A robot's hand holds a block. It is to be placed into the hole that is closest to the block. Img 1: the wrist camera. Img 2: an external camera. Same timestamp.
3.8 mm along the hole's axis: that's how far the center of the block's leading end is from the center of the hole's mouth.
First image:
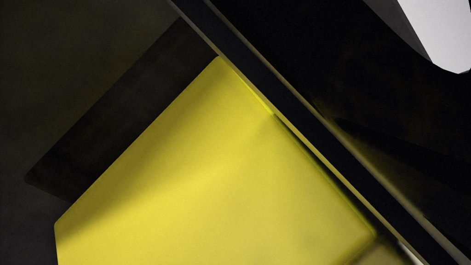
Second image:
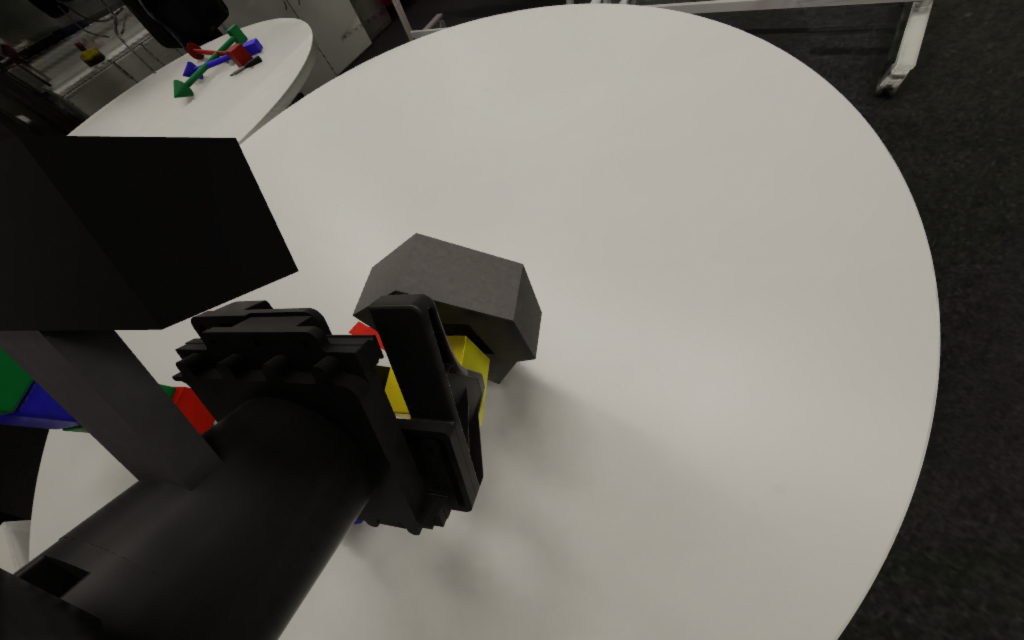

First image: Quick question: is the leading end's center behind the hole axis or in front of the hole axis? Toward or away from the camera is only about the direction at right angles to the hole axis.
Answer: Behind
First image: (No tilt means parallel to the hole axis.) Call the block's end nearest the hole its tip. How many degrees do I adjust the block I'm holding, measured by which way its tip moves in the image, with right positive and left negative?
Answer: 4°
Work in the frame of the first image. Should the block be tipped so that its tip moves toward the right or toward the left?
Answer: Its tip should move toward the right.
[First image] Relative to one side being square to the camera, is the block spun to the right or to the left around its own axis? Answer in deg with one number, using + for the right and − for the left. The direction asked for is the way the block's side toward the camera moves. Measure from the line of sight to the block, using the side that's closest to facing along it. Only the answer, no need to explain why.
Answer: -21
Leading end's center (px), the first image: (208, 189)
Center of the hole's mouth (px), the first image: (193, 154)
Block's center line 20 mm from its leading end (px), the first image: (242, 252)
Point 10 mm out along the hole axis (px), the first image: (205, 182)
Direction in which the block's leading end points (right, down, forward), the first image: [-0.38, -0.54, 0.75]
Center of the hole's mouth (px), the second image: (448, 339)
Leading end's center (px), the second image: (447, 347)
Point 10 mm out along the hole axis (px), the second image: (444, 352)
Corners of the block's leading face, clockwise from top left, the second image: (397, 335), (466, 334), (490, 358), (432, 358)
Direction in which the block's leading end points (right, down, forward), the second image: [0.09, -0.91, 0.41]
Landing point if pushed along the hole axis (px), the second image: (448, 342)
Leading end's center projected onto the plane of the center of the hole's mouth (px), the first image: (204, 178)
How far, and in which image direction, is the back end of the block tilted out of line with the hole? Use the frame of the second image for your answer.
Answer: 4° to the right
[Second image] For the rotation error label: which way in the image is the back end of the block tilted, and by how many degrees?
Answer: Right, 4°
